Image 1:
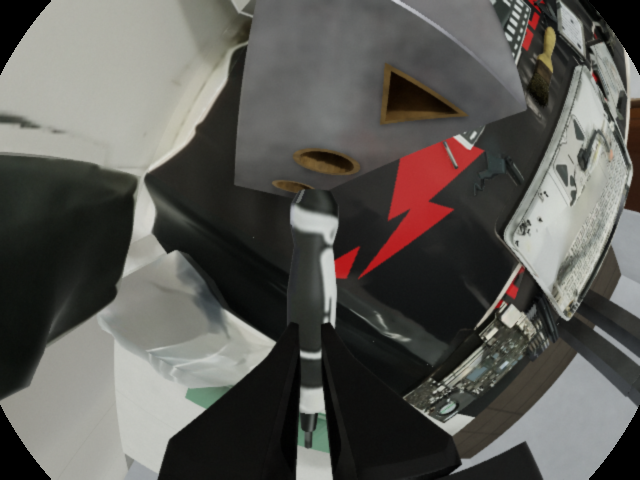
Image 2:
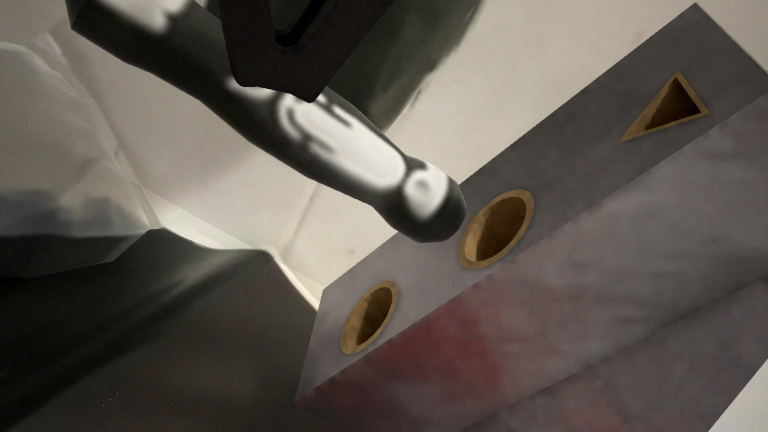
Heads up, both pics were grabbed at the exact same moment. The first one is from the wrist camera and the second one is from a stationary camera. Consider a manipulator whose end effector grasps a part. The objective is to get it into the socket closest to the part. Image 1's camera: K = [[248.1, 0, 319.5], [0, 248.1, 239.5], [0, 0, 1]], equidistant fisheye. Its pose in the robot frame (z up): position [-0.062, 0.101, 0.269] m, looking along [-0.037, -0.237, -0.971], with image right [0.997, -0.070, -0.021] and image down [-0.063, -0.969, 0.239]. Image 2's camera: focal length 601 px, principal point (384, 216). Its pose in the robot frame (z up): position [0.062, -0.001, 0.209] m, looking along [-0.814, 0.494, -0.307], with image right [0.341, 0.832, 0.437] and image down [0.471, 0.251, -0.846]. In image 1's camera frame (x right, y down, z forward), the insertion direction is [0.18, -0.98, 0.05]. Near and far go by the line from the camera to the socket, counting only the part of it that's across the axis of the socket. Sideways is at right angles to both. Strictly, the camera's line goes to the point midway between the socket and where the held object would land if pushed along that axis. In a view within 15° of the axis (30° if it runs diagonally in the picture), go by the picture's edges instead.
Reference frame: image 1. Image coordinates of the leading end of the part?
(315, 192)
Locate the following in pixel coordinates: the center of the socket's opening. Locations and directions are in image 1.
(326, 163)
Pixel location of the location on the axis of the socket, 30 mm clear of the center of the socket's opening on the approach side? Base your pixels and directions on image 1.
(312, 236)
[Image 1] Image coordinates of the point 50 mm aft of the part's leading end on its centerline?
(311, 310)
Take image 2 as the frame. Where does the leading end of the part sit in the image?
(447, 219)
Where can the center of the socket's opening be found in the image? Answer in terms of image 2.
(494, 228)
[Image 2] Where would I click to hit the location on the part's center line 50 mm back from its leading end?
(301, 121)
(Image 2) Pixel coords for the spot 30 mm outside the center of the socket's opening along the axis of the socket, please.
(418, 161)
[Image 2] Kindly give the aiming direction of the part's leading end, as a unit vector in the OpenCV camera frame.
[0.75, 0.47, 0.47]
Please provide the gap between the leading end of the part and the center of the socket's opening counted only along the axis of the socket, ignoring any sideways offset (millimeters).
10.9 mm
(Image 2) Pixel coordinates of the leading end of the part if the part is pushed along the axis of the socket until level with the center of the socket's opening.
(474, 242)
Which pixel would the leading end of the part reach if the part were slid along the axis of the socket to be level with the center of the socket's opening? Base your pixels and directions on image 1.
(319, 167)
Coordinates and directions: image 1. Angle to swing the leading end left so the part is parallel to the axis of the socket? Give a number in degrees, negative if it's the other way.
-9
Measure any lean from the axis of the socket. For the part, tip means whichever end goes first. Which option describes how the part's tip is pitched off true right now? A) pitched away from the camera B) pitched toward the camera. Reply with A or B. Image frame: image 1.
B
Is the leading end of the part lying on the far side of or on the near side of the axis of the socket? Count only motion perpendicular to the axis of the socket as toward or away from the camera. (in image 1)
Far side
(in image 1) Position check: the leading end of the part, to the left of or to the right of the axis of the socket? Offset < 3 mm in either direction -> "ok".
ok
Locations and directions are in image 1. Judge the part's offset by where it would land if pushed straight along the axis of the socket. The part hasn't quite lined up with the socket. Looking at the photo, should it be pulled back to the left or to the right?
It should be pulled back to the right.
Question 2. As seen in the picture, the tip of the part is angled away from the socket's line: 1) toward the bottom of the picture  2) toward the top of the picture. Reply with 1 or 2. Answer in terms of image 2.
2
